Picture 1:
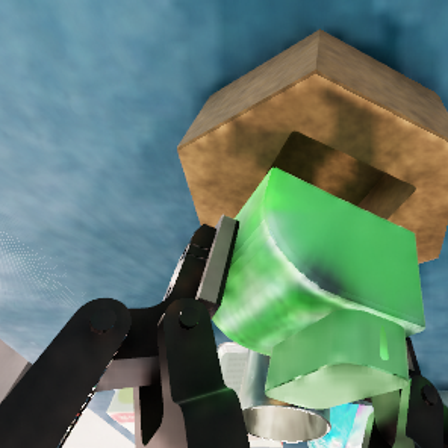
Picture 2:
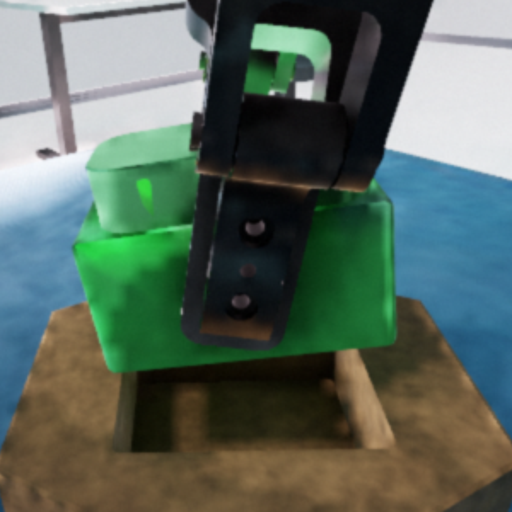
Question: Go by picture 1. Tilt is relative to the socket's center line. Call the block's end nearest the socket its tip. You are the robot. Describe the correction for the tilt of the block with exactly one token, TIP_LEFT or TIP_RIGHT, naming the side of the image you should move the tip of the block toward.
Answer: TIP_LEFT
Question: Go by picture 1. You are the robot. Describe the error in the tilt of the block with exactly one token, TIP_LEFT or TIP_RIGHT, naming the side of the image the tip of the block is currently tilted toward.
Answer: TIP_RIGHT
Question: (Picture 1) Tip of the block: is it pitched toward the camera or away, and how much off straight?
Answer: Toward, 7°
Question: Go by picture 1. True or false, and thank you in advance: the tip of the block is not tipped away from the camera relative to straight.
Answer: True
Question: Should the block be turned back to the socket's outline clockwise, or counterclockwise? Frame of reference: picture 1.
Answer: counterclockwise
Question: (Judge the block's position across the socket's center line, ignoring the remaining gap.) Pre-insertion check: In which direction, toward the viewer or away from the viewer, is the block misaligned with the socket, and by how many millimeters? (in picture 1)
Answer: Toward the viewer, 3.3 mm
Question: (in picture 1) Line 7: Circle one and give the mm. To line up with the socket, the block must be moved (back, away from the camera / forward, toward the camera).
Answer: Back, away from the camera, 3.3 mm
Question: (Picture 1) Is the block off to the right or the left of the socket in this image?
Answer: The left
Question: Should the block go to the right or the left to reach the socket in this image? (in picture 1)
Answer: The right
